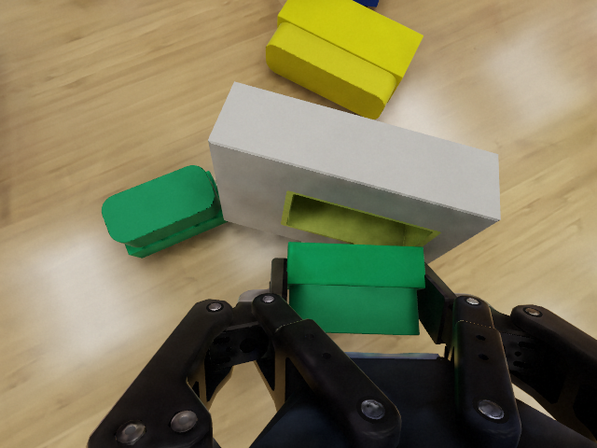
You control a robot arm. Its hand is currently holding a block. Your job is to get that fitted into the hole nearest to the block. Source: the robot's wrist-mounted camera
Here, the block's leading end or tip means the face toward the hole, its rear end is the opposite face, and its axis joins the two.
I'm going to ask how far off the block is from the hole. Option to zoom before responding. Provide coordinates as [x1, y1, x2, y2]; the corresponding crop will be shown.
[230, 140, 500, 410]
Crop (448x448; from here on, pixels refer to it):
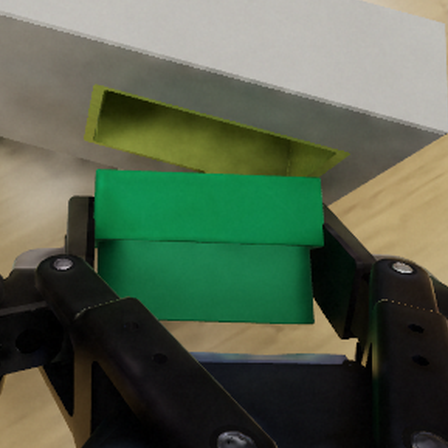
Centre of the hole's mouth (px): (203, 146)
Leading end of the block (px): (198, 184)
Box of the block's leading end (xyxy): [95, 168, 321, 197]
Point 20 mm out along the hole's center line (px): (192, 207)
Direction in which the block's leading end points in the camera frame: [0.03, -0.96, 0.28]
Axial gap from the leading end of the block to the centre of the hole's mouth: 11 mm
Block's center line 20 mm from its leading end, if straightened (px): (187, 247)
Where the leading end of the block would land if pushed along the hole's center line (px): (204, 151)

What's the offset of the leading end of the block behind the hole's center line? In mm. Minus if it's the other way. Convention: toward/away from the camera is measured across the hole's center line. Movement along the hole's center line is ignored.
4

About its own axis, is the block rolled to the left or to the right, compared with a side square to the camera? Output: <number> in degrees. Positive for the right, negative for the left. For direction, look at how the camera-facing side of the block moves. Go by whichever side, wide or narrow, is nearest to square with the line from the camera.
11

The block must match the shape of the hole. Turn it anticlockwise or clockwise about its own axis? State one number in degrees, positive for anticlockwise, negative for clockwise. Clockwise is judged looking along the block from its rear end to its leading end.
-4

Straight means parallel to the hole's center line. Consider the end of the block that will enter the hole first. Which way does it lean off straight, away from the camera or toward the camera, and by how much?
Toward the camera, 10°

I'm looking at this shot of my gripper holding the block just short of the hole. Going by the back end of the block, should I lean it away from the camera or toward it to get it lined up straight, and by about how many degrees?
Toward the camera, 10°

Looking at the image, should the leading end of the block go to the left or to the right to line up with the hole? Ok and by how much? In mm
1 mm left

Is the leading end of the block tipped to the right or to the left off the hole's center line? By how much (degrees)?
11° left

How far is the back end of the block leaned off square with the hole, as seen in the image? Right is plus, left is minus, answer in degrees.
11°
